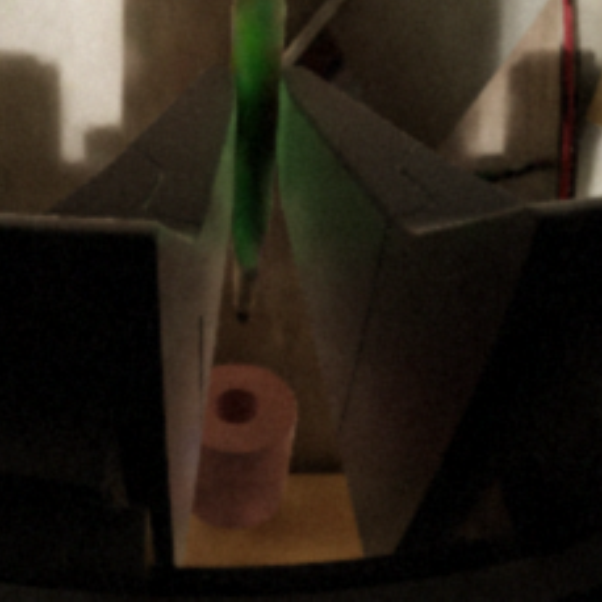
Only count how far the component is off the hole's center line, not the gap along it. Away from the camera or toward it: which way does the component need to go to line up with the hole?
away
